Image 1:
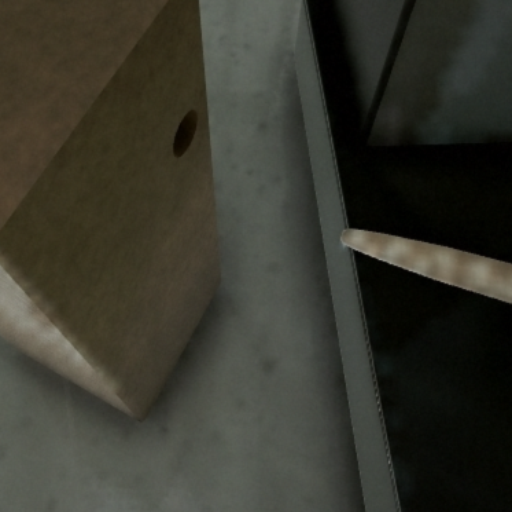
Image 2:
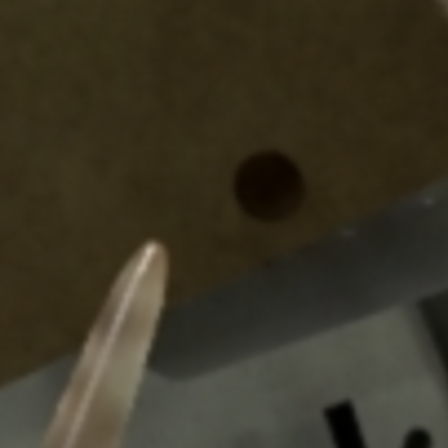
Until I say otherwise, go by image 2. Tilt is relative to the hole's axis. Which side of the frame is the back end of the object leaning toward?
Right
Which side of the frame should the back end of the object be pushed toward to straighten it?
Left
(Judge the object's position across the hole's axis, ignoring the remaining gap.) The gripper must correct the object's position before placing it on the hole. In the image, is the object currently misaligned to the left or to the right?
To the left
